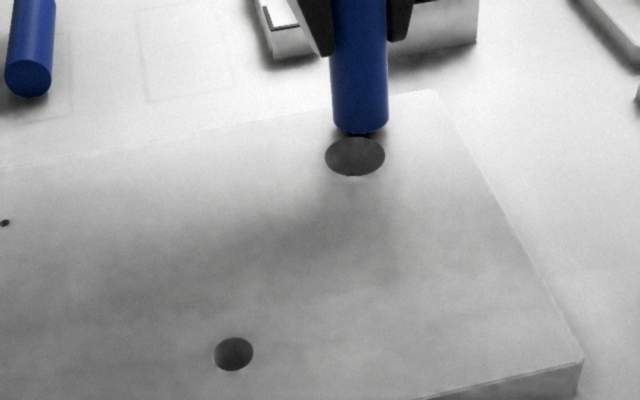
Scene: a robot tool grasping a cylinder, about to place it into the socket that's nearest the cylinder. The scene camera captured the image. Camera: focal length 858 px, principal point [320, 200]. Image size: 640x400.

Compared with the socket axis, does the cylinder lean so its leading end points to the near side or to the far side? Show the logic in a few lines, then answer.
Leading end at [361, 118]
30 mm back along its center line: [356, 24]
If it were straight, that would be at [358, 29]
The difference has a component of 4.8 px to the far side
At about 2.03 px/mm, that's 4.8 / 2.03 = 2.4 mm
Its rear end leans asin(2.4 / 30) = 5° that way, so its leading end points to the near side
=> near side

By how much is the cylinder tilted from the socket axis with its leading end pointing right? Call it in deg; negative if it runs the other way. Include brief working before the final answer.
Leading end at [361, 118]
30 mm back along its center line: [356, 24]
If it were straight, that would be at [358, 29]
The difference has a component of 2.3 px left
At about 3.77 px/mm, that's 2.3 / 3.77 = 0.6 mm
Its rear end leans asin(0.6 / 30) = 1° that way, so its leading end points right
=> 1

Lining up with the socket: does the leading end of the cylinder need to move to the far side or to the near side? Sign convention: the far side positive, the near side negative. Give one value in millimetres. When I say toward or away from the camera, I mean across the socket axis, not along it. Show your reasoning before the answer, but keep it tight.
Leading end at [361, 118], socket at [354, 155]
Gap along the axis ≈ 2.9 mm
Pushed straight in, it lands at [361, 126]
Its miss has a component of 29.1 px to the far side
Scale that way ≈ 2.23 px/mm
Offset = 29.1 / 2.23 = 13.0 mm
=> -13.0
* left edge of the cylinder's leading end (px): [333, 120]
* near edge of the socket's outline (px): [355, 175]
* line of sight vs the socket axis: 50 degrees
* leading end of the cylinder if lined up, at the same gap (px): [354, 148]
